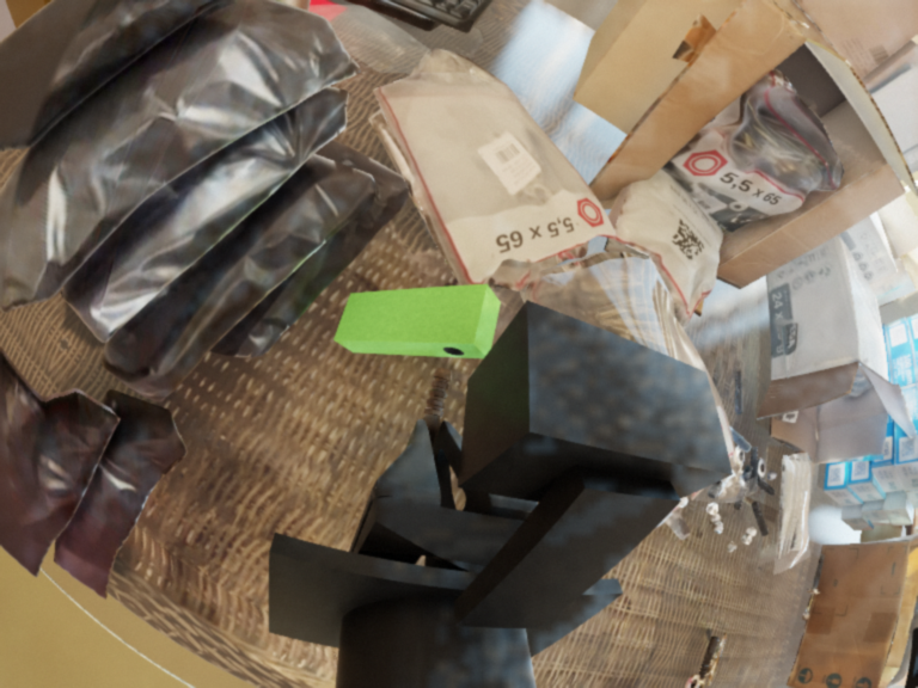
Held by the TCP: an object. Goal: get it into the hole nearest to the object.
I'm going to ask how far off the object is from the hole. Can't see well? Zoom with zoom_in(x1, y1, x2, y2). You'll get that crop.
zoom_in(370, 290, 520, 440)
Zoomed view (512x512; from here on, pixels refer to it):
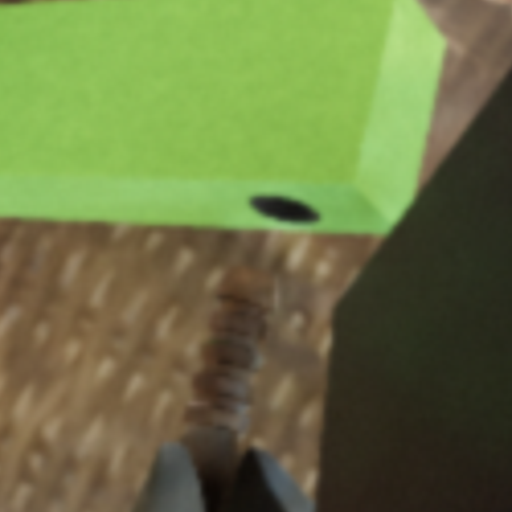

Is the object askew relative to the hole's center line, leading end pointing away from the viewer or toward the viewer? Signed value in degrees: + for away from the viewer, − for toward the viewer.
-5

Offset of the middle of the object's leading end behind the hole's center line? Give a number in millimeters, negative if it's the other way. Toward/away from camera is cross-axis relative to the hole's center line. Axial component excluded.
-9.5

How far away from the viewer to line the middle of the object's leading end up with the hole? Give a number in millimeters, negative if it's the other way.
+9.5

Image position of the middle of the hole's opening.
x=284, y=209

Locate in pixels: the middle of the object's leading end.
x=252, y=270

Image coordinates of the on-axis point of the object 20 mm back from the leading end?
x=220, y=402

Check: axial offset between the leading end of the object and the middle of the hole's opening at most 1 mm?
No

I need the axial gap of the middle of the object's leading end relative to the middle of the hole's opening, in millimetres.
13.6

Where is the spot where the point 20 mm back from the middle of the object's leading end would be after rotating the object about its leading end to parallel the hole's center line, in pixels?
x=220, y=400

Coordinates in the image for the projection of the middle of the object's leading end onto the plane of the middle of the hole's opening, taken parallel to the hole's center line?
x=274, y=185
